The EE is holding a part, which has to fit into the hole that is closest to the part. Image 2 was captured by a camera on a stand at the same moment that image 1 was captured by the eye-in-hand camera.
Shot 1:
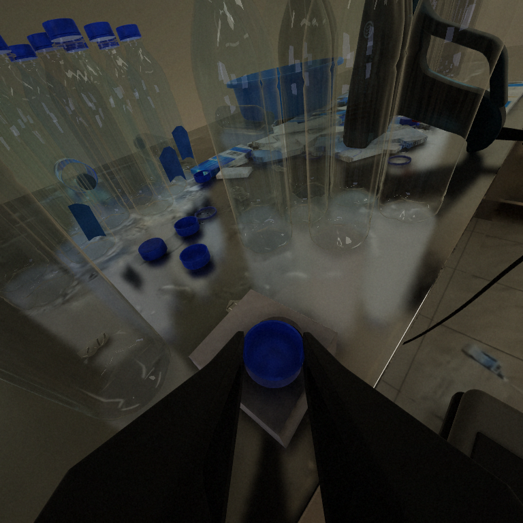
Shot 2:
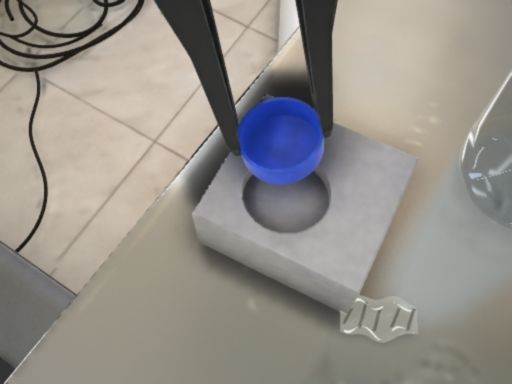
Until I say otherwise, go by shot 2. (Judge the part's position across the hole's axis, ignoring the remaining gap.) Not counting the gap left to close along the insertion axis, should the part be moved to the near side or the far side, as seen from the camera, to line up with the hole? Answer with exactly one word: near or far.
near
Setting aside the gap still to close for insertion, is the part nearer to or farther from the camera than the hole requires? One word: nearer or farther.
farther
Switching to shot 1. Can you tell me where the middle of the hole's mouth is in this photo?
(275,340)
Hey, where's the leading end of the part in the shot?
(273,357)
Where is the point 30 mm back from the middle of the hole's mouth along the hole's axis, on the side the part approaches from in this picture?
(267,309)
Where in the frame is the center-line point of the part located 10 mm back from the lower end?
(273,348)
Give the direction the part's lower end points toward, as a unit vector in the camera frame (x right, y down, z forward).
[0.02, 0.73, 0.68]
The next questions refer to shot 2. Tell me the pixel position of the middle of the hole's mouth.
(286,191)
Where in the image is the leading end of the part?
(283,149)
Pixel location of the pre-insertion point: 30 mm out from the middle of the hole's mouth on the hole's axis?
(291,149)
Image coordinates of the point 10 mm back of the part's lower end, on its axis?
(279,135)
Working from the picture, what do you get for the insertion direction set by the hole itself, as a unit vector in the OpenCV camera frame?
[0.00, 0.43, 0.90]
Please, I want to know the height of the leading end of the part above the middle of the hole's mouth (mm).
8 mm
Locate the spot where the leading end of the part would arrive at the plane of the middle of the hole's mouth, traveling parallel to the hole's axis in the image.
(282,159)
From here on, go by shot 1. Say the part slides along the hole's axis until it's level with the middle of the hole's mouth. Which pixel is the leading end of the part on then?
(275,364)
